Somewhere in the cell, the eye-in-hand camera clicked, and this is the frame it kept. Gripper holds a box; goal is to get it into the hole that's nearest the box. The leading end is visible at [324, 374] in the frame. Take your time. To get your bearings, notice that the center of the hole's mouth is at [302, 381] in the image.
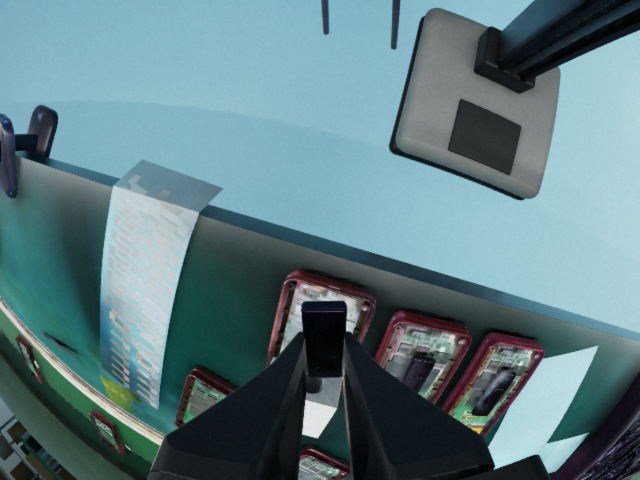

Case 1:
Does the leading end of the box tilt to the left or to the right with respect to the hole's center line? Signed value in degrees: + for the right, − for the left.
12
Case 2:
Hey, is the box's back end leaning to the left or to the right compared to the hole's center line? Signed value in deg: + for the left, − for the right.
12
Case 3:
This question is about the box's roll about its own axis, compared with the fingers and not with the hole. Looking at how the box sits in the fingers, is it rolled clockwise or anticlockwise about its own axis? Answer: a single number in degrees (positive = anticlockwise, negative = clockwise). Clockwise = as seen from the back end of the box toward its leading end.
1
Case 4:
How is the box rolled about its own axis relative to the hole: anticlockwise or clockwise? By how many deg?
anticlockwise, 12 degrees
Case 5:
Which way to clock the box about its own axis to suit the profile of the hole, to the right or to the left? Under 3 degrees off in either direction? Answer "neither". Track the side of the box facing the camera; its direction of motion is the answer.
left
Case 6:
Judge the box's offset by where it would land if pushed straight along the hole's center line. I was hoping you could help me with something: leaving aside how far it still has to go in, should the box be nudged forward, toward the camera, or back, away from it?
back
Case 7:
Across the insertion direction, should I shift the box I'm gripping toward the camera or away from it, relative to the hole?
I should shift it away from the camera.
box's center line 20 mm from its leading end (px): [324, 349]
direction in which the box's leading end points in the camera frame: [0.02, 0.85, 0.52]
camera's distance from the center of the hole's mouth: 14.9 cm
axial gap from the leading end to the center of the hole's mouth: 15.9 mm
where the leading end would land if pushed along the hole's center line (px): [318, 389]
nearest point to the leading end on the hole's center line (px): [308, 365]
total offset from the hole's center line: 8.9 mm
